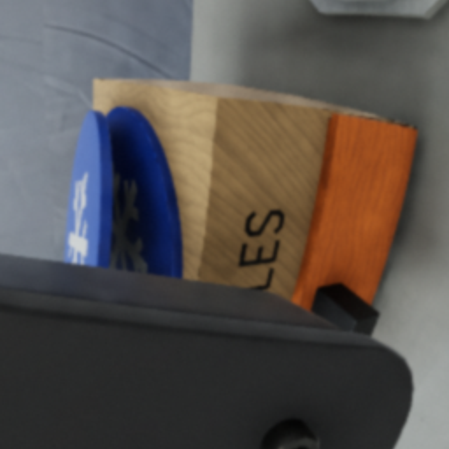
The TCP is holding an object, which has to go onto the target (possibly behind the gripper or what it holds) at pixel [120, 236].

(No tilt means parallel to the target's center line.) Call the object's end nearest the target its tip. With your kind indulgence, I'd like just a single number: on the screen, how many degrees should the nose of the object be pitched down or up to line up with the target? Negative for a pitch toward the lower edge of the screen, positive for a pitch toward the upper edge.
+9.6°

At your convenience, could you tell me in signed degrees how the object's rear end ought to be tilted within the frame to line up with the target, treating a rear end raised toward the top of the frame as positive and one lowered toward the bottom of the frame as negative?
-9.6°

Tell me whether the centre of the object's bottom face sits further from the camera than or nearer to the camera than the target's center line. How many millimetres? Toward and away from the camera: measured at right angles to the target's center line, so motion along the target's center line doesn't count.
Hard to tell from this view: probably between 10 mm nearer and 5 mm further. I'd look again from closer, or from another side.

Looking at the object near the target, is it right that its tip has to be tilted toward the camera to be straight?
No

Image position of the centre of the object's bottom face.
(85, 243)

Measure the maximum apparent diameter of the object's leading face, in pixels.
265 px

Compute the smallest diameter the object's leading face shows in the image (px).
39 px

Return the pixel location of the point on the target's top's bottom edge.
(132, 359)

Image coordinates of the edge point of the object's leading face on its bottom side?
(77, 369)

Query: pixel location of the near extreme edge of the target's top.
(170, 230)

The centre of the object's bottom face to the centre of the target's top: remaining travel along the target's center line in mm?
21 mm

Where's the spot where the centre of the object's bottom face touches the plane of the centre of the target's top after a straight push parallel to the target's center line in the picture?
(121, 239)
